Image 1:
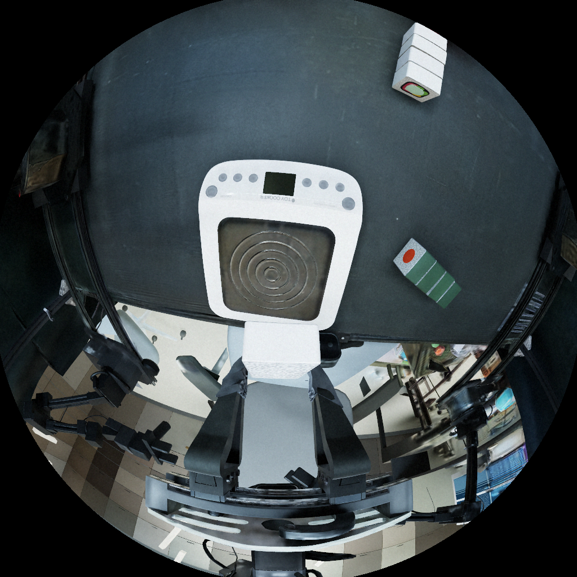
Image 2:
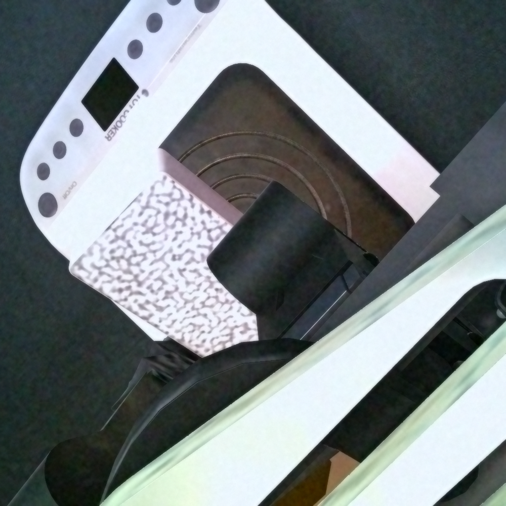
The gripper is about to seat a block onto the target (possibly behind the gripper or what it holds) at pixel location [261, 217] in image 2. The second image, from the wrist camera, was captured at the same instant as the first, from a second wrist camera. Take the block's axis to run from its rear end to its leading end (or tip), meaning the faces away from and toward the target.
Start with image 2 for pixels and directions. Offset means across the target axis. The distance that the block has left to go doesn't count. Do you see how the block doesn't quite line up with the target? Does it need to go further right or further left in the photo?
It needs to go further left.
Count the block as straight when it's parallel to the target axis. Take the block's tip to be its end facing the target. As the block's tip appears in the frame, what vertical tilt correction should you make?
Tip tilted down
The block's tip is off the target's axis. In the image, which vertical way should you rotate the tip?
Down
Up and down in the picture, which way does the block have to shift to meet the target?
Down
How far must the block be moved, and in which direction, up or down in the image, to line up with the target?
7 mm down
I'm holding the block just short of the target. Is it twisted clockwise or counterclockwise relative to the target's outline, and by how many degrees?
Clockwise, 2 degrees.
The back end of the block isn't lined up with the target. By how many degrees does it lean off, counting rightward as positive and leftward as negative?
+23°
